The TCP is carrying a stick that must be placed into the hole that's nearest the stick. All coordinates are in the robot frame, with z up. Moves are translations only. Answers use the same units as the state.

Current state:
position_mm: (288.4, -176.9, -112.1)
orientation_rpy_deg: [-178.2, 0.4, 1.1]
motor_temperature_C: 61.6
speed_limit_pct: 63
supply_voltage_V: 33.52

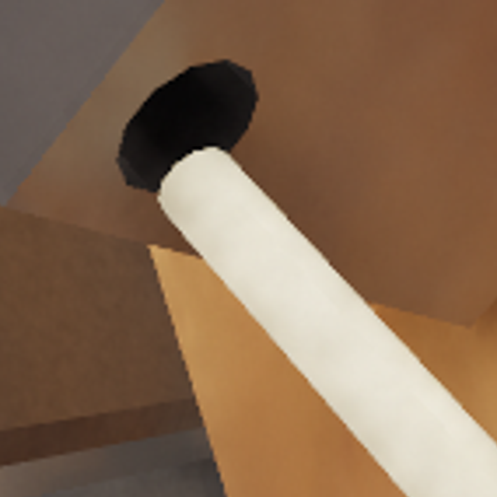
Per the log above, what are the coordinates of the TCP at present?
(288.4, -176.9, -112.1)
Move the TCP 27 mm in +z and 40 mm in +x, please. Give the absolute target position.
(328.4, -176.9, -85.1)
